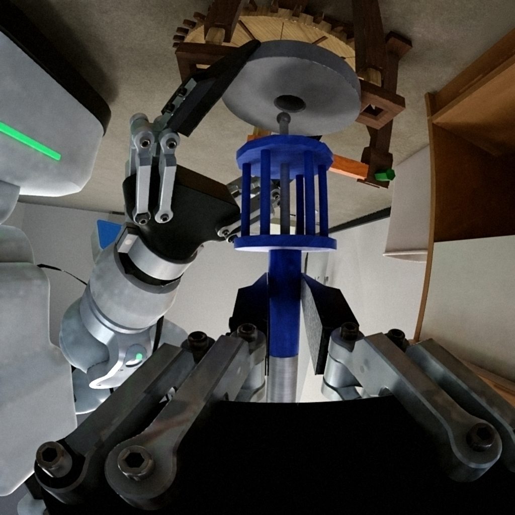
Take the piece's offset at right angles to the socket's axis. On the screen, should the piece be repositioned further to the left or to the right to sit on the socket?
It should be repositioned further to the right.
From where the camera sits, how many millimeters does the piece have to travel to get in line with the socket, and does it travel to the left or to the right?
2.8 mm, to the right
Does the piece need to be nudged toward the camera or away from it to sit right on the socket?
Away from it
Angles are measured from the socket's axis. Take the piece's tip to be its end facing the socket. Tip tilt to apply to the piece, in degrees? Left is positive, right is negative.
-8°
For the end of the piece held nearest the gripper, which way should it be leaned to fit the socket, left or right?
left
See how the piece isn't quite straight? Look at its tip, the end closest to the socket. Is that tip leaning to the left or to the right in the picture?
Left
